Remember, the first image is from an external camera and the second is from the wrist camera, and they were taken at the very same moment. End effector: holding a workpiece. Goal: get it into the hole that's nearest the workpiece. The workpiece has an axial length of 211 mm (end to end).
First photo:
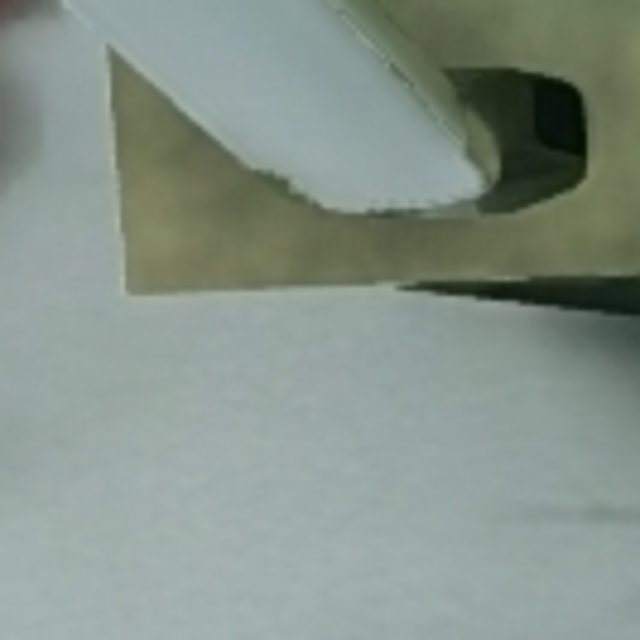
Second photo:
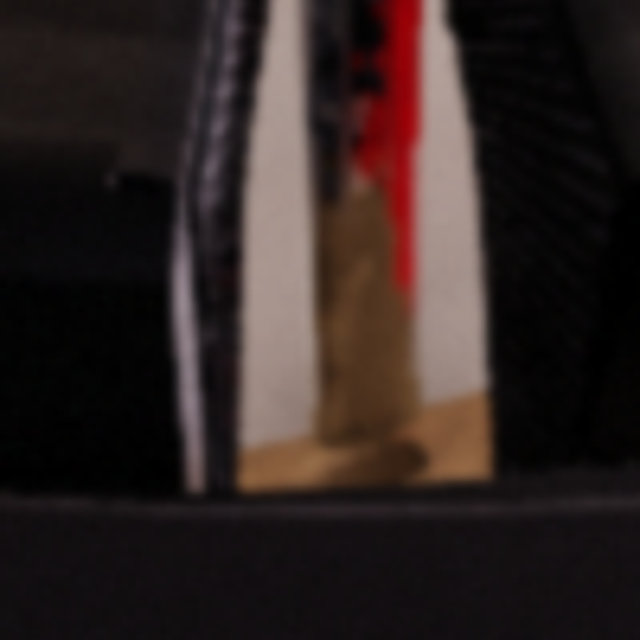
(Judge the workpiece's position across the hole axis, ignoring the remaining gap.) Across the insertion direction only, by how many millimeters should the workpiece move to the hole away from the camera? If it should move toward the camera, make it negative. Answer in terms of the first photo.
-1.4 mm

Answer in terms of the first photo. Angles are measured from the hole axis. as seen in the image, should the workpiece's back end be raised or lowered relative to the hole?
it should be lowered.

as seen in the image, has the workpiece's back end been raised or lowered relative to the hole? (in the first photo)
it's been raised.

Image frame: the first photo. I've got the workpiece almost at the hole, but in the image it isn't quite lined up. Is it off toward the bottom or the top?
bottom

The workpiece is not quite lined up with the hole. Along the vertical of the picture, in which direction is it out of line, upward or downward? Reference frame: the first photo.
Downward

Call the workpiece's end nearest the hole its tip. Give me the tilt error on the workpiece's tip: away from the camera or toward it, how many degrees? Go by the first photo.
Away from the camera, 9°

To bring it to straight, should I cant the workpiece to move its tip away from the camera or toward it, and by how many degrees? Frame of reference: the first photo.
Tip toward the camera, 9°
